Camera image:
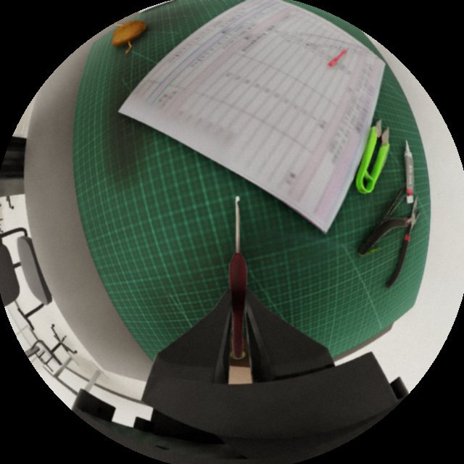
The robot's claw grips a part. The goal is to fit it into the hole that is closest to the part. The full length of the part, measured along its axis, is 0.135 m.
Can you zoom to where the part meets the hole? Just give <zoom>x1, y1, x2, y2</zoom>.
<zoom>180, 300, 280, 400</zoom>
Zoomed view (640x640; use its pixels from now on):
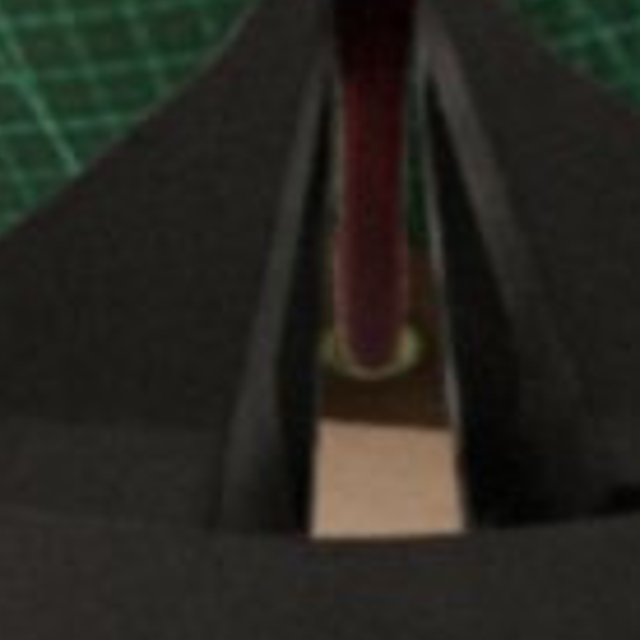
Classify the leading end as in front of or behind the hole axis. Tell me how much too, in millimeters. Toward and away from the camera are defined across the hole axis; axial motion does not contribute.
in front, 5 mm
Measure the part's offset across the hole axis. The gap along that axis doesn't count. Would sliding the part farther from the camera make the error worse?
No
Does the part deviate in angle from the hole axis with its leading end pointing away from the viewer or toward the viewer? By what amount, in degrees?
toward, 3 degrees
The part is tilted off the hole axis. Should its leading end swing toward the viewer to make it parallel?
no
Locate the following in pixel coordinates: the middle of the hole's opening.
(371, 346)
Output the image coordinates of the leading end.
(371, 364)
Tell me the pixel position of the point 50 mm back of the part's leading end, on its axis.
(373, 105)
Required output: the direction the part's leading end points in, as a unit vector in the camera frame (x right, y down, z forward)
[0.01, 0.99, 0.15]
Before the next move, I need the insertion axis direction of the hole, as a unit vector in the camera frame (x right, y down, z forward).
[0.01, 0.98, 0.21]
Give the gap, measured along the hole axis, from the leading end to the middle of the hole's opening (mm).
3 mm
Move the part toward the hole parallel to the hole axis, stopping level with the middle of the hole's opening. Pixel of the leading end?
(371, 375)
